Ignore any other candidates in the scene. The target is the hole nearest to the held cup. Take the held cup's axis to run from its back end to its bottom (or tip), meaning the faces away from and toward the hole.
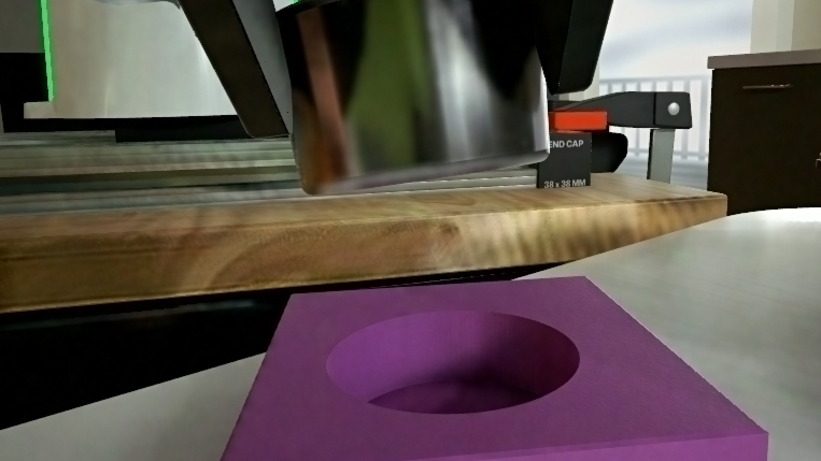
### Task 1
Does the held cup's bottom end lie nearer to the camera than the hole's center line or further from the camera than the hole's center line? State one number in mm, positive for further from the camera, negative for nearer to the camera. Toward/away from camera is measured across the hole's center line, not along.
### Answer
-2
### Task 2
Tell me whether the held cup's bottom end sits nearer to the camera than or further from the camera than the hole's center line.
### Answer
Nearer
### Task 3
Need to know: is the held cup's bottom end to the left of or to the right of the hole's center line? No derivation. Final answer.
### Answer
Left
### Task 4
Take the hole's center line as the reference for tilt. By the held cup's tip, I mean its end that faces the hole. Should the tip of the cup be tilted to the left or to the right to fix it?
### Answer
The tip should be tilted to the left.
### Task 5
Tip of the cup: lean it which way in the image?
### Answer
Left
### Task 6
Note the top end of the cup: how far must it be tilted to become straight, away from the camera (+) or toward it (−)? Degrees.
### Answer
-6°
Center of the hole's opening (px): [453, 352]
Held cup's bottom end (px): [428, 178]
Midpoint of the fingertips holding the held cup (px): [413, 78]
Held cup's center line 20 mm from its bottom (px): [412, 76]
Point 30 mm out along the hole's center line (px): [449, 212]
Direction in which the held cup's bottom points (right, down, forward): [0.14, 0.99, 0.07]
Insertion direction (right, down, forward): [0.03, 0.98, 0.18]
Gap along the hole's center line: 37 mm
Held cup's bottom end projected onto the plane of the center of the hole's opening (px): [434, 357]
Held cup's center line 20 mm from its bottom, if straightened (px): [424, 74]
